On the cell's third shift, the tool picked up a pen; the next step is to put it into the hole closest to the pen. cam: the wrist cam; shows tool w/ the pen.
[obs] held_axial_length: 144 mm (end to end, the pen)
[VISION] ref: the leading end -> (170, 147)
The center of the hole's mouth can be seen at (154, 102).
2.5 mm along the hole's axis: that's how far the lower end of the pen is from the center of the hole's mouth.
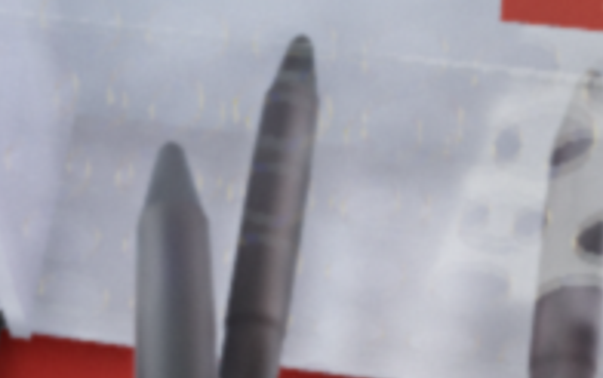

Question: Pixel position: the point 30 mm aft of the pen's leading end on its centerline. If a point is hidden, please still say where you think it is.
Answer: (175, 335)
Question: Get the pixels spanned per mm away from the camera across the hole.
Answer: 5.3
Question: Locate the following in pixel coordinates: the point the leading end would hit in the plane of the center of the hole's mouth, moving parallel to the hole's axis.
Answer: (173, 132)
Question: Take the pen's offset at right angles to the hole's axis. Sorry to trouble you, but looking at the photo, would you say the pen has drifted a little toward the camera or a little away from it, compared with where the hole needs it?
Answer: away
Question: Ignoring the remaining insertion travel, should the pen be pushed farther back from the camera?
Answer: No.
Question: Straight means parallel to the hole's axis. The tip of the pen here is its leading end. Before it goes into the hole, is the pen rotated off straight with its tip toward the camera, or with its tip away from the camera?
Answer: It's rotated with its tip away from the camera.
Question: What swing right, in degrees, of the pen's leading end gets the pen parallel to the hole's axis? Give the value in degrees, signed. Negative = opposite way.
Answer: 10
